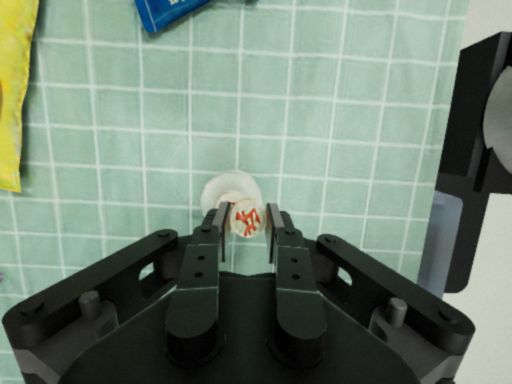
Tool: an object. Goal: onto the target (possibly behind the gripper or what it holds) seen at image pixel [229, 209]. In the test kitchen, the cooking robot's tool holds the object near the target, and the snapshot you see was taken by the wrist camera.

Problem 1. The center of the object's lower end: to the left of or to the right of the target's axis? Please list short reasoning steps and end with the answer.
Leading end at (248, 215), target at (229, 209)
Gap along the axis ≈ 28.0 mm
Pushed straight on, it lands at (249, 205)
Its miss has a component of 18.5 px to the right
Scale that way ≈ 1.26 px/mm
Offset = 18.5 / 1.26 = 14.7 mm
Answer: Right
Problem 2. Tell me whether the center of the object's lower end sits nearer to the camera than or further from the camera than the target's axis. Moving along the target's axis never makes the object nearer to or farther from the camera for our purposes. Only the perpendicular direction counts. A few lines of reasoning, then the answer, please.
Leading end at (248, 215), target at (229, 209)
Gap along the axis ≈ 28.0 mm
Pushed straight on, it lands at (249, 205)
Its miss has a component of 8.5 px nearer to the camera
Scale that way ≈ 1.22 px/mm
Offset = 8.5 / 1.22 = 7.0 mm
Answer: Nearer
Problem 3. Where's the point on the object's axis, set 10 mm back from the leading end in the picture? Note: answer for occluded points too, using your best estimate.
(248, 219)
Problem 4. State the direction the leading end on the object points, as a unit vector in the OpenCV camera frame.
[-0.03, -0.16, 0.99]
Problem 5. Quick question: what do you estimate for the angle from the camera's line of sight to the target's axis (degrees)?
16
